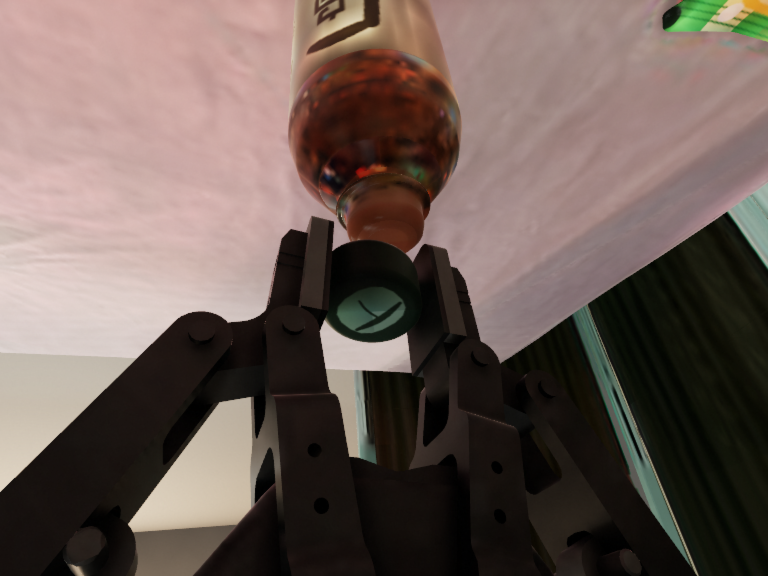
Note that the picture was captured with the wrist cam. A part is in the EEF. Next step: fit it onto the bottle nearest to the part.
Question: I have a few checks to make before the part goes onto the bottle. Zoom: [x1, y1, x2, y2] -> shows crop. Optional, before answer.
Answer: [290, 160, 500, 370]
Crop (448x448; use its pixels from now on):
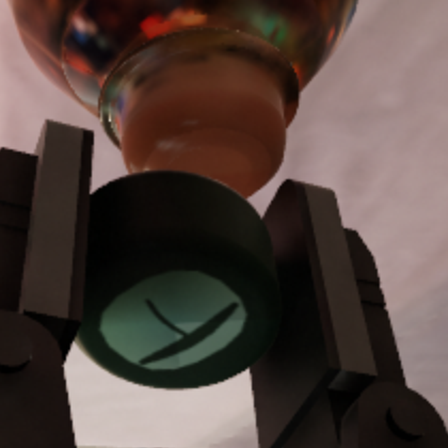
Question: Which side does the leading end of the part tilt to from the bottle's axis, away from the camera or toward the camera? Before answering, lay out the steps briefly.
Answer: If it were straight, the part would be seen about 56° from end-on
It's seen about 41° from end-on
Its rear end leans 56 - 41 = 15° toward the camera, so its leading end points away from the camera
=> away
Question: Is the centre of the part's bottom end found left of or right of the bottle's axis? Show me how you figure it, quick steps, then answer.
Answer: Leading end at (167, 246), bottle at (208, 176)
Gap along the axis ≈ 12.2 mm
Pushed straight on, it lands at (161, 181)
Its miss has a component of 47.5 px left
Scale that way ≈ 6.47 px/mm
Offset = 47.5 / 6.47 = 7.3 mm
=> left
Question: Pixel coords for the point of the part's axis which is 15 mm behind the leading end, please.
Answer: (172, 319)
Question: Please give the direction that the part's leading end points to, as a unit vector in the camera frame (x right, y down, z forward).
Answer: [-0.06, -0.68, 0.73]
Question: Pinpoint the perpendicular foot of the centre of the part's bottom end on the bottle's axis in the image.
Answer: (217, 240)
